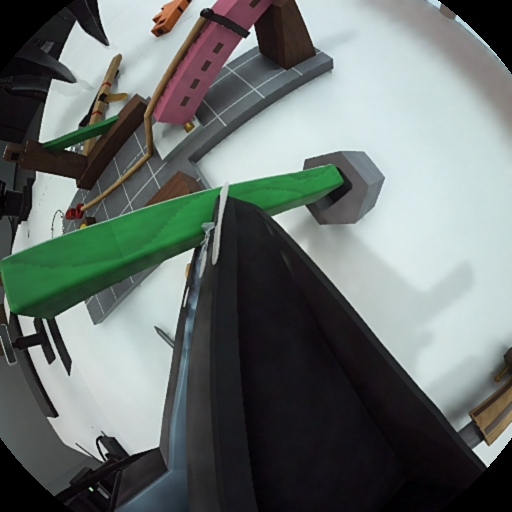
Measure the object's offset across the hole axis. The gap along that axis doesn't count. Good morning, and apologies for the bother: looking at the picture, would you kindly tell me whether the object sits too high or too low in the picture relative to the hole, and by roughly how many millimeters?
Too high, by 3.0 mm

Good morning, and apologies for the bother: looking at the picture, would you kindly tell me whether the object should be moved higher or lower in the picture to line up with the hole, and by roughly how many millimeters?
Lower, by 3.0 mm

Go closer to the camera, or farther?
Farther.

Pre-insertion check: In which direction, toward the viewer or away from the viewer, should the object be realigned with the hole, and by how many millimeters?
Away from the viewer, 1.1 mm

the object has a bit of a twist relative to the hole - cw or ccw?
cw

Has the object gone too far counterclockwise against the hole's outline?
No

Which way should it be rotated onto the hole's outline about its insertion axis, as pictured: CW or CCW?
CCW

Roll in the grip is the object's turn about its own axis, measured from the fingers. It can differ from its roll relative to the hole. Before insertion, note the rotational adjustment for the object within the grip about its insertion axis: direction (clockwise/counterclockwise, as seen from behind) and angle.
Counterclockwise, 8°
